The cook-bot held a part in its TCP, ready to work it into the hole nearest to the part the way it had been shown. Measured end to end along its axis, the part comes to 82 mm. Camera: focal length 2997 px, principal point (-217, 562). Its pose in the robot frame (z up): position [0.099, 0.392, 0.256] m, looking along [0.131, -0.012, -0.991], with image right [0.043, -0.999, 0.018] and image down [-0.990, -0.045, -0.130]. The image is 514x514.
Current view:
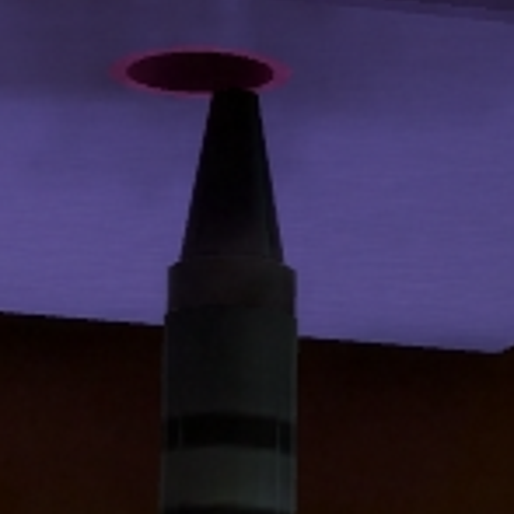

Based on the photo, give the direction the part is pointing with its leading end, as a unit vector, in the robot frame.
[1.00, -0.01, -0.09]

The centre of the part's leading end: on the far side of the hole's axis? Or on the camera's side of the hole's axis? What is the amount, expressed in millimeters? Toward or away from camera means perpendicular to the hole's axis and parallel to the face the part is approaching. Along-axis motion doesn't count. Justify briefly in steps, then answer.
Leading end at (235, 87), hole at (200, 73)
Gap along the axis ≈ 0.6 mm
Pushed straight in, it lands at (235, 78)
Its miss has a component of 4.9 px away from the camera
Scale that way ≈ 4.8 px/mm
Offset = 4.9 / 4.8 = 1.0 mm
Answer: far side, 1.0 mm

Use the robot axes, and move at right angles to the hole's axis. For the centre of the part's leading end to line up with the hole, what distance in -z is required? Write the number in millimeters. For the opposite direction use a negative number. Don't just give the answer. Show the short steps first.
Move right ≈ -2.2 mm, along [0.00, -0.99, 0.15]
Move away from the camera ≈ -1.0 mm, along [0.00, -0.15, -0.99]
z: -2.2 × 0.15 + -1.0 × -0.99 = 0.7 mm
Answer: -0.7

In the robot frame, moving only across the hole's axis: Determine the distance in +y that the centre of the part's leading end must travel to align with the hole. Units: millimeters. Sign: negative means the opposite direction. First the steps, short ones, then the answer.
Move right ≈ -2.2 mm, along [0.00, -0.99, 0.15]
Move away from the camera ≈ -1.0 mm, along [0.00, -0.15, -0.99]
y: -2.2 × -0.99 + -1.0 × -0.15 = 2.3 mm
Answer: +2.3

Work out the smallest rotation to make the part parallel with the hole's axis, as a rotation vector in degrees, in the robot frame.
[0, -5, 1]
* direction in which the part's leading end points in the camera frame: [0.05, -0.97, 0.22]
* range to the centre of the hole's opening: 18.8 cm
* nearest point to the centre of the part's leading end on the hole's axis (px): (200, 82)
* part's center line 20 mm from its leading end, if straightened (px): (227, 406)
